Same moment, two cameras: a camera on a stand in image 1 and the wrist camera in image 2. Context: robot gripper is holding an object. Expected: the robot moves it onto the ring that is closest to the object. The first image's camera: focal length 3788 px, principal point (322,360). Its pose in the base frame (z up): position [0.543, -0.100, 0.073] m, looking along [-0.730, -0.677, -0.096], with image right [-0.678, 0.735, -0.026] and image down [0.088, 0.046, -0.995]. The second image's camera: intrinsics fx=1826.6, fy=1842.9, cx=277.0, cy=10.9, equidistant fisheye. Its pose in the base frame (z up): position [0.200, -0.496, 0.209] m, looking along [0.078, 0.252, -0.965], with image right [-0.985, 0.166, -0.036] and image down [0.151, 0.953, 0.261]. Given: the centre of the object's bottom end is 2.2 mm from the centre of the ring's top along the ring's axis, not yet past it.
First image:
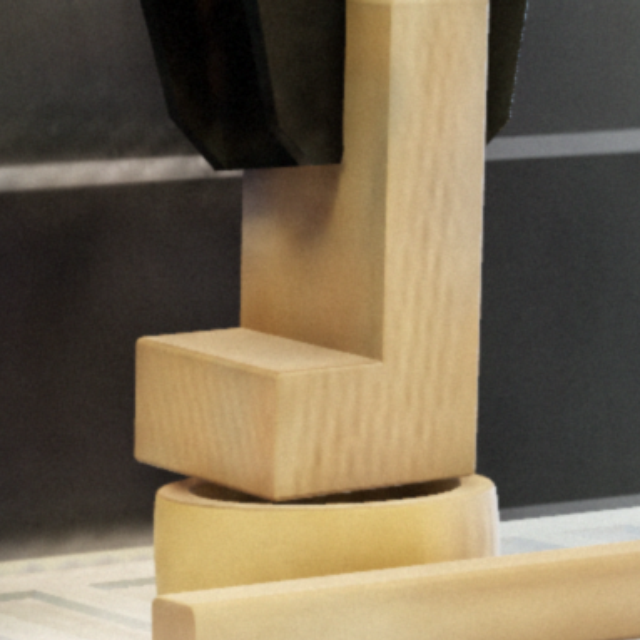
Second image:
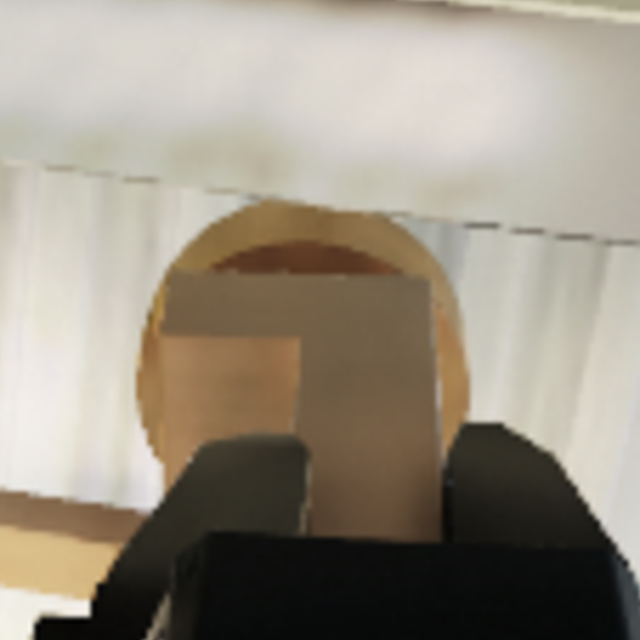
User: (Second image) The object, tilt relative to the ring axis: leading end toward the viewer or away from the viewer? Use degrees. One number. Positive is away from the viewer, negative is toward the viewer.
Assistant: -4.9
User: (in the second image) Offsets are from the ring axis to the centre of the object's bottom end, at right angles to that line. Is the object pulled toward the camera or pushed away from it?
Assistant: pulled
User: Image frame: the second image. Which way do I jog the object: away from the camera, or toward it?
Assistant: away
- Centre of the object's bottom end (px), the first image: (304,468)
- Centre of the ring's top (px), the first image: (325,489)
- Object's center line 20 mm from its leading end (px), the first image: (307,300)
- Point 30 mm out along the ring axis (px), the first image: (318,233)
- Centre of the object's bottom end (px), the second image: (299,378)
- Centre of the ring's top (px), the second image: (303,396)
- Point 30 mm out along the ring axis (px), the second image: (296,528)
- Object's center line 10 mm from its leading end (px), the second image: (296,425)
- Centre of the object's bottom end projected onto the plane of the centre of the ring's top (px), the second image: (299,370)
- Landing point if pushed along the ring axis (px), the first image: (304,487)
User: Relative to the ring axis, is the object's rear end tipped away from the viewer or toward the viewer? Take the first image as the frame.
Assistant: Toward
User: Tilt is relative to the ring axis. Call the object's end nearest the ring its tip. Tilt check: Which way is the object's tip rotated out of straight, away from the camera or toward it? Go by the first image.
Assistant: The tip is rotated 4.1° away from the camera.
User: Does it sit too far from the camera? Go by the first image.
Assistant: Yes.
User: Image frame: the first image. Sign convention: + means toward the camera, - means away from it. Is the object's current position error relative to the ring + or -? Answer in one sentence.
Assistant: The error is -.
